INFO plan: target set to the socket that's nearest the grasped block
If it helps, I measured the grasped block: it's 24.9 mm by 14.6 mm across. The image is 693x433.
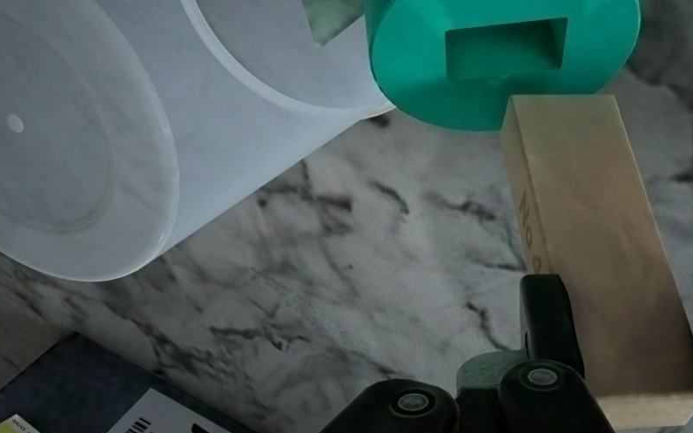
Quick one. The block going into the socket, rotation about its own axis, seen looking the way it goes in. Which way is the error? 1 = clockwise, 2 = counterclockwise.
1

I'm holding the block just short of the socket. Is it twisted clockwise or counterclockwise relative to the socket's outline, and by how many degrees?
Clockwise, 9 degrees.

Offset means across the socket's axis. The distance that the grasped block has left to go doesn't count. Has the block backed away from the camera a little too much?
Yes

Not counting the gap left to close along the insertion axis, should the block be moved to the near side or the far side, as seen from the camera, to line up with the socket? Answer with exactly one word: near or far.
near

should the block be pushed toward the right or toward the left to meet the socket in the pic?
toward the left

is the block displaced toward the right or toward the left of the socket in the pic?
toward the right

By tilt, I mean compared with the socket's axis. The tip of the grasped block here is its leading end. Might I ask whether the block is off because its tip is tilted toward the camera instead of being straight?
No

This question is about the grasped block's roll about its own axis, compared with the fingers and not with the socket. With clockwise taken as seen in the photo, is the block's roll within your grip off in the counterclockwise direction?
No

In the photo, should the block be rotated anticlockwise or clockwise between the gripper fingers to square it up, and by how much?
It should be rotated 7° anticlockwise between the fingers.

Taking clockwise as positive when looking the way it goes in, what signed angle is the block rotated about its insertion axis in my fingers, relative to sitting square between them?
7°
